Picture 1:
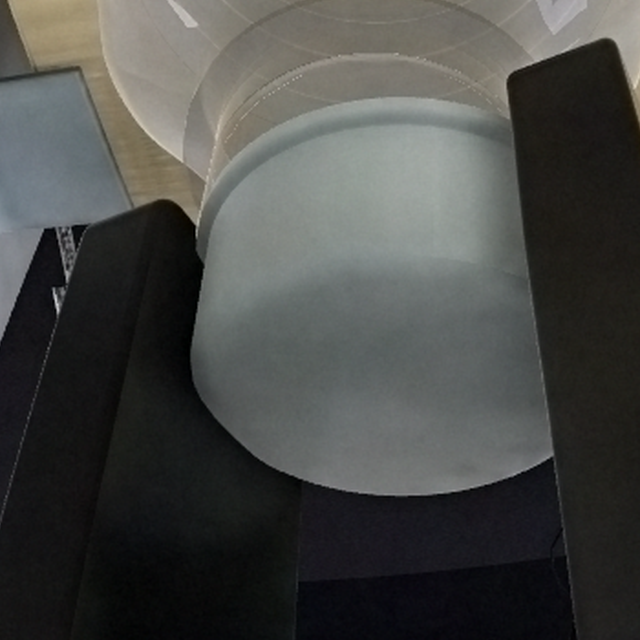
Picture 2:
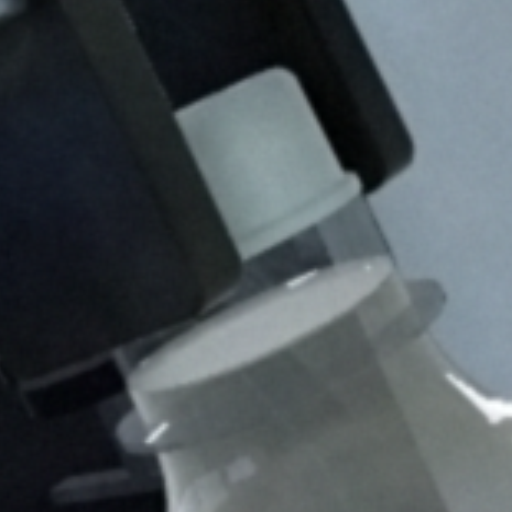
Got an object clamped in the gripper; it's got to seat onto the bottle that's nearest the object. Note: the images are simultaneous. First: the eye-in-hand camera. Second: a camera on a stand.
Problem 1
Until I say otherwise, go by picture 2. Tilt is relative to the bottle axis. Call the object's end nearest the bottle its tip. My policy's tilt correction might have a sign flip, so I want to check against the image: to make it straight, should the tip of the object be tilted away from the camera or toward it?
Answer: The tip should be tilted away from the camera.

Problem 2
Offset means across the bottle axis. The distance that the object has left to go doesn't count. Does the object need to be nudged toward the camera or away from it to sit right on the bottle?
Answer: Away from it

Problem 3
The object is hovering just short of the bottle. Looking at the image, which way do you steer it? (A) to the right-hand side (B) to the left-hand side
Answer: A
